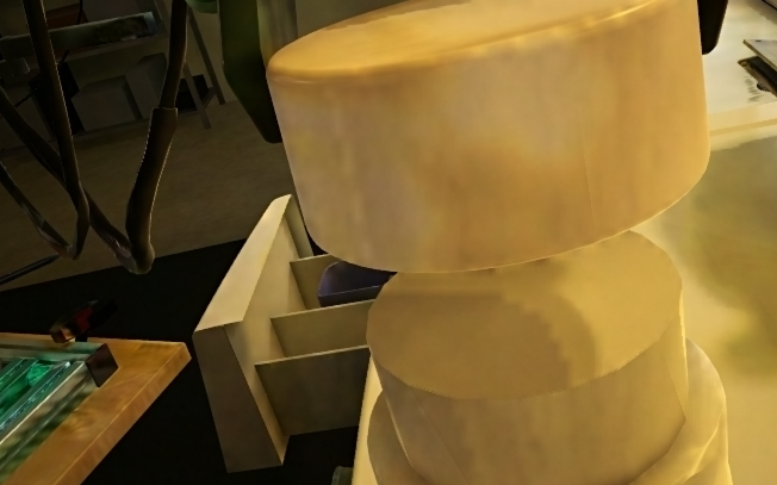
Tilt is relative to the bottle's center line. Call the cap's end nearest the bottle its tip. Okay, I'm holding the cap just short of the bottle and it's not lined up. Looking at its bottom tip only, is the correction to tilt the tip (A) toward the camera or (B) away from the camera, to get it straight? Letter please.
B
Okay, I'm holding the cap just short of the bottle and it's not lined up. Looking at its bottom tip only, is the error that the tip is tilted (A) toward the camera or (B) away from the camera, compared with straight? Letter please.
A
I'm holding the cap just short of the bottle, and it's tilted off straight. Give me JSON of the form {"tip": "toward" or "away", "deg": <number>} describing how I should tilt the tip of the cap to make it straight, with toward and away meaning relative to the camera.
{"tip": "away", "deg": 5}
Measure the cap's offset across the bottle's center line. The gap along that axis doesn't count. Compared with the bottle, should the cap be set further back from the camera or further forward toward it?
Further back
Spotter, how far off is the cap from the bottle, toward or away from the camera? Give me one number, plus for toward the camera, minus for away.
+4.7 mm
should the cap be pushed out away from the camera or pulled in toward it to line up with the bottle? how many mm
pushed out away from the camera, 4.7 mm
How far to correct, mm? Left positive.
0.7 mm
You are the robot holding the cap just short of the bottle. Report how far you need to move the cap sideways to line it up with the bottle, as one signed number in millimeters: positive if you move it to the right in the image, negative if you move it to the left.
-0.7 mm
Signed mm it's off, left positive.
-0.7 mm
